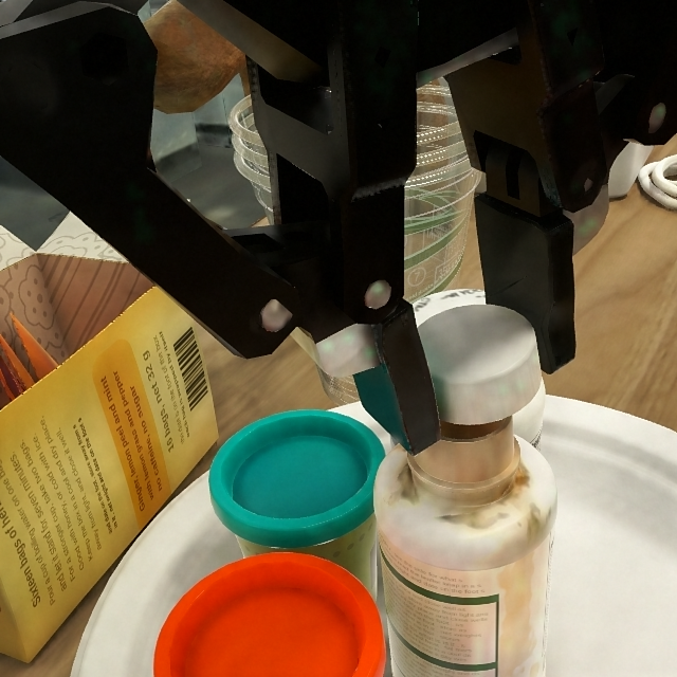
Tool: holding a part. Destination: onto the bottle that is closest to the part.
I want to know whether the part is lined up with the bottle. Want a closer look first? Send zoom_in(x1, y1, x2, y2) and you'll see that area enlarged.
zoom_in(350, 290, 560, 500)
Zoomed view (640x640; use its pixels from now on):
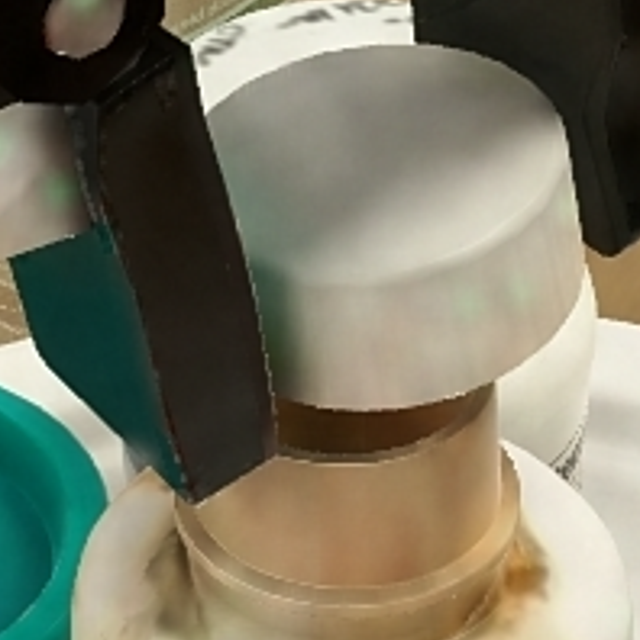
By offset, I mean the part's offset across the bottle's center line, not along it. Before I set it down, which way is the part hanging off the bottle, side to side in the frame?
Right
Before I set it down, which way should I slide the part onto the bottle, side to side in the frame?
Left
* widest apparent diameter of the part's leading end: 396 px
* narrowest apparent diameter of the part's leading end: 250 px
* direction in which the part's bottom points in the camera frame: [0.22, 0.79, 0.57]
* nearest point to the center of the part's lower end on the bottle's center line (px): (342, 278)
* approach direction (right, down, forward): [0.09, 0.85, 0.53]
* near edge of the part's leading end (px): (388, 414)
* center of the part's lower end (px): (384, 280)
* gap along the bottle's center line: 7.8 mm
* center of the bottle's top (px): (343, 367)
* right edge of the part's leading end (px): (585, 262)
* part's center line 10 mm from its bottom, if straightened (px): (384, 159)
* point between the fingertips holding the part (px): (368, 299)
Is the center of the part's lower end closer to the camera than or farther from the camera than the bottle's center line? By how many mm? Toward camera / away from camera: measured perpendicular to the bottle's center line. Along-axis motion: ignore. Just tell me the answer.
0.2 mm closer
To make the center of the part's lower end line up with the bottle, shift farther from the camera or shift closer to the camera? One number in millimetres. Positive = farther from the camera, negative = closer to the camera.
0.2
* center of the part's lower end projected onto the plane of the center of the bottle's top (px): (384, 369)
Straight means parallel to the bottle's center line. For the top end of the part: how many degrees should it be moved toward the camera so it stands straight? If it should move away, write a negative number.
-5°
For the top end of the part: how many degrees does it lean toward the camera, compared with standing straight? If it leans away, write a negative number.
+5°
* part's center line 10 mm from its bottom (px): (366, 167)
